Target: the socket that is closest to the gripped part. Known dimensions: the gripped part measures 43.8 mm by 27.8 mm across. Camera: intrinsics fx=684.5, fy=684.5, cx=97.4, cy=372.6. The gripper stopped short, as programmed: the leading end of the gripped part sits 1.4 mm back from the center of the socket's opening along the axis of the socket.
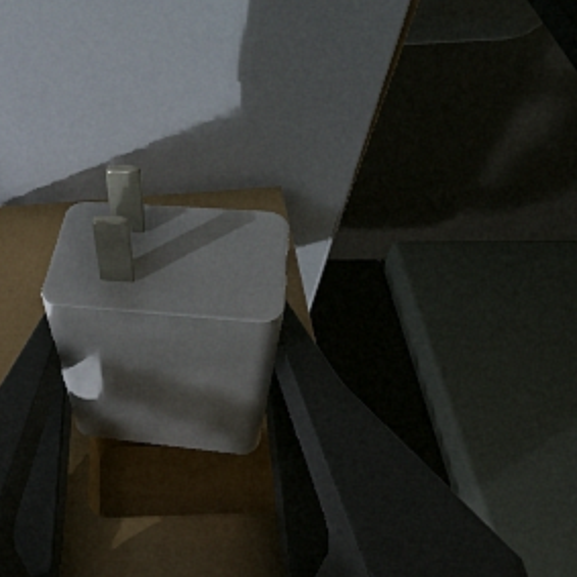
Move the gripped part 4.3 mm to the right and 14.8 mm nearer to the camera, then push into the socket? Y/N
No. Twist the gripped part 11° anticlockwise, as seen from its rear end. Then make that move, and push it straight in.
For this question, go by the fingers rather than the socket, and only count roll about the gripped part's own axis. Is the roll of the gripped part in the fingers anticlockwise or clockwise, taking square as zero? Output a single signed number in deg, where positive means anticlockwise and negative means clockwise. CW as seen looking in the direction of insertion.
-8
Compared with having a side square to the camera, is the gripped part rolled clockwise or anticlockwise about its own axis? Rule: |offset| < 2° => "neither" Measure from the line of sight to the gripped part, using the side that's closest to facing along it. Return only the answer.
Clockwise
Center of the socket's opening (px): (189, 452)
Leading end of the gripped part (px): (170, 396)
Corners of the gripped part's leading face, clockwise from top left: (94, 343), (265, 359), (258, 457), (72, 435)
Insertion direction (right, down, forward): [0.10, 0.58, 0.81]
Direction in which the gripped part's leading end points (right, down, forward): [0.10, 0.56, 0.82]
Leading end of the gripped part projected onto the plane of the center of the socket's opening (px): (170, 399)
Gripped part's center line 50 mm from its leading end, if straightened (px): (166, 249)
